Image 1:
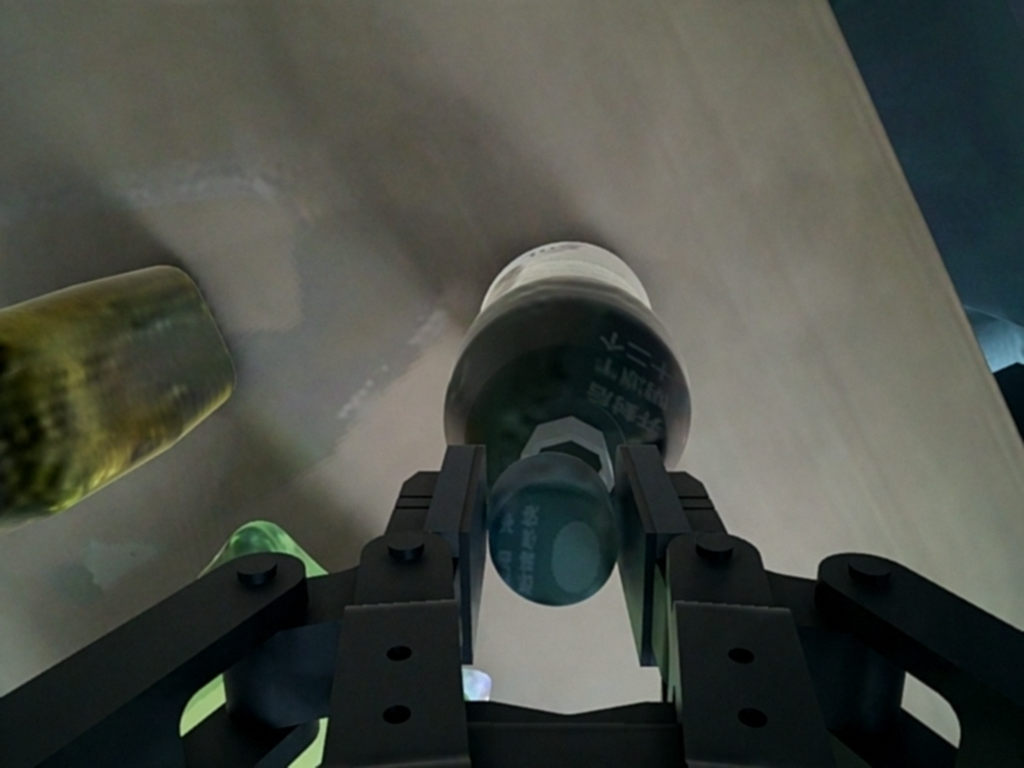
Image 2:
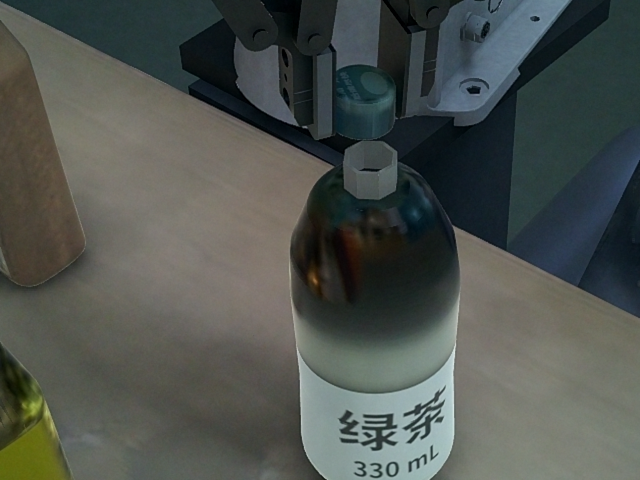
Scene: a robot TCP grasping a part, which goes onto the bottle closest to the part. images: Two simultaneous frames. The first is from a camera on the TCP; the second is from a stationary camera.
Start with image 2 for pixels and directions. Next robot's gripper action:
Swing the part's back end 3° to the left, pivoting on its leading end. Shift the part 3 mm to the right and 1 mm further from the camera. Then push it straight on.
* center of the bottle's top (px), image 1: [566, 478]
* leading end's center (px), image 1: [550, 512]
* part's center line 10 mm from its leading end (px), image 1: [552, 535]
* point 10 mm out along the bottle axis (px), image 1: [566, 496]
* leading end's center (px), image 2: [360, 119]
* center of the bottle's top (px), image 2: [370, 157]
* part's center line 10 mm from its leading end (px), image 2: [361, 96]
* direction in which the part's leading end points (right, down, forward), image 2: [-0.01, 0.74, 0.67]
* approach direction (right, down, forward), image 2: [0.05, 0.73, 0.68]
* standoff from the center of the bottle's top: 18 mm
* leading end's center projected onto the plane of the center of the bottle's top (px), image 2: [362, 159]
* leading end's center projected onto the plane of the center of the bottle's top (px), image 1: [551, 478]
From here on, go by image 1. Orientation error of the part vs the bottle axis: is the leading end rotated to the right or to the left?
left
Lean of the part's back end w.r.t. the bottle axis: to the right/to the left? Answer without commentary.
right
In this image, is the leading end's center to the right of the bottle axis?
no
